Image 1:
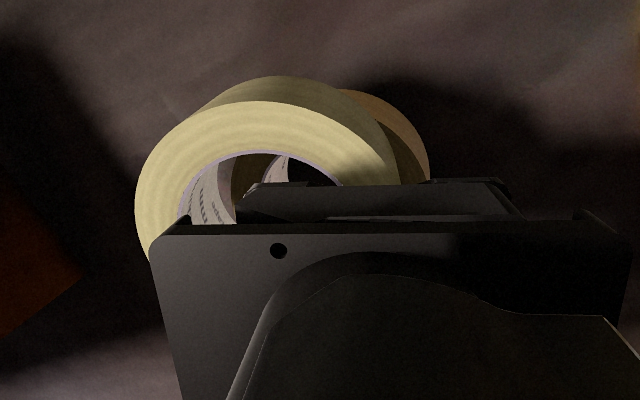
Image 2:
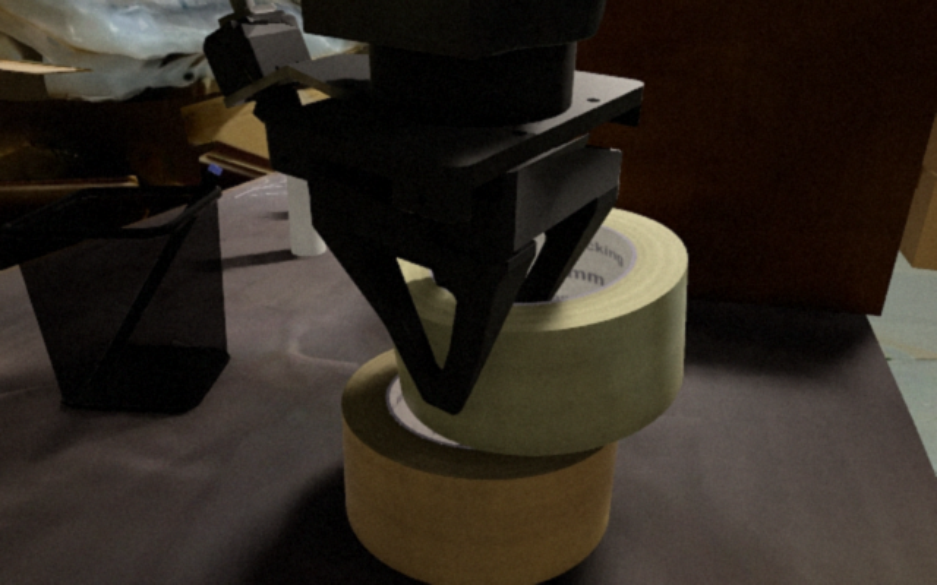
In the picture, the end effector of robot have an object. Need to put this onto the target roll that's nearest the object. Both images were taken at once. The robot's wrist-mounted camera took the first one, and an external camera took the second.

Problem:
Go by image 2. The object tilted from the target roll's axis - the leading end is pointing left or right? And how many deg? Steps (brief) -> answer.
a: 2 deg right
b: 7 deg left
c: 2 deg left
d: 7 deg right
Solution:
Leading end at [538, 364]
30 mm back along its center line: [534, 298]
If it were straight, that would be at [543, 295]
The difference has a component of 9.7 px left
At about 2.6 px/mm, that's 9.7 / 2.6 = 3.7 mm
Its rear end leans asin(3.7 / 30) = 7° that way, so its leading end points right
Answer: d
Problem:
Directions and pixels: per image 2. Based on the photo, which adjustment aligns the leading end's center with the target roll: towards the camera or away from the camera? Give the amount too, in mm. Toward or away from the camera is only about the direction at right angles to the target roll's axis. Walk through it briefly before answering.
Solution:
Image 2: leading end at [538, 364], target roll at [481, 394]
Image 1: leading end at [287, 187], target roll at [325, 207]
Let g be the gap along the axis, d the offset away from image 2's camera, and s the offset to the right in image 2
s ≈ 22.4 mm
In image 2 it looks 13.1 mm out along the axis: 0.86 g + 0.5 d - 0.02 s = 13.1
In image 1 it looks -21.8 mm across the axis (right is positive): -0.51 d - 0.86 s = -21.8
Solving: g = 12.9 mm, d = 5.0 mm
Answer: Towards, 5.0 mm
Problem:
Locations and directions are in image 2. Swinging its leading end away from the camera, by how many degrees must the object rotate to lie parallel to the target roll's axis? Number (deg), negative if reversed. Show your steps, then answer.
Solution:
Leading end at [538, 364]
30 mm back along its center line: [534, 298]
If it were straight, that would be at [543, 295]
The difference has a component of 2.7 px towards the camera
At about 0.98 px/mm, that's 2.7 / 0.98 = 2.8 mm
Its rear end leans asin(2.8 / 30) = 5° that way, so its leading end points away from the camera
Answer: -5
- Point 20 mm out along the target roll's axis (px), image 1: [316, 224]
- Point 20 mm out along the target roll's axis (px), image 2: [483, 350]
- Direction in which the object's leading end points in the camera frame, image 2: [0.10, 0.89, 0.45]
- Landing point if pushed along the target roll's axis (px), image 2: [536, 392]
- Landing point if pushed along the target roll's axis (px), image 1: [294, 179]
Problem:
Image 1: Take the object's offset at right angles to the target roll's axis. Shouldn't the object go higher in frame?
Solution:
No
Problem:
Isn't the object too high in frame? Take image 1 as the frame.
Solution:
Yes
